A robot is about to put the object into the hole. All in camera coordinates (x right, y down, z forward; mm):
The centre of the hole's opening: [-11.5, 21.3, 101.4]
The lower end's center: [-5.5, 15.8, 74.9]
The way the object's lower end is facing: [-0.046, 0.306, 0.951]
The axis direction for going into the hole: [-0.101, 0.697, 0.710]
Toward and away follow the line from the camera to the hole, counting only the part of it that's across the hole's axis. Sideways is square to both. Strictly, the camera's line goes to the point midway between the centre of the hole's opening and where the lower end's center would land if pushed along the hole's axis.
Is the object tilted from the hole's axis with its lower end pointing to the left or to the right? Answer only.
Right
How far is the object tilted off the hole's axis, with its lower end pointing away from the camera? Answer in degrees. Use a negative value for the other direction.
27
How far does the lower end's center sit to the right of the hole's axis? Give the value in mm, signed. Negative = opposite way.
3.4
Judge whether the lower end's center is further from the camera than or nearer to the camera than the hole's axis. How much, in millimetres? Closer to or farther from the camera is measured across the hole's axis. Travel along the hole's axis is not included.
14.7 mm nearer
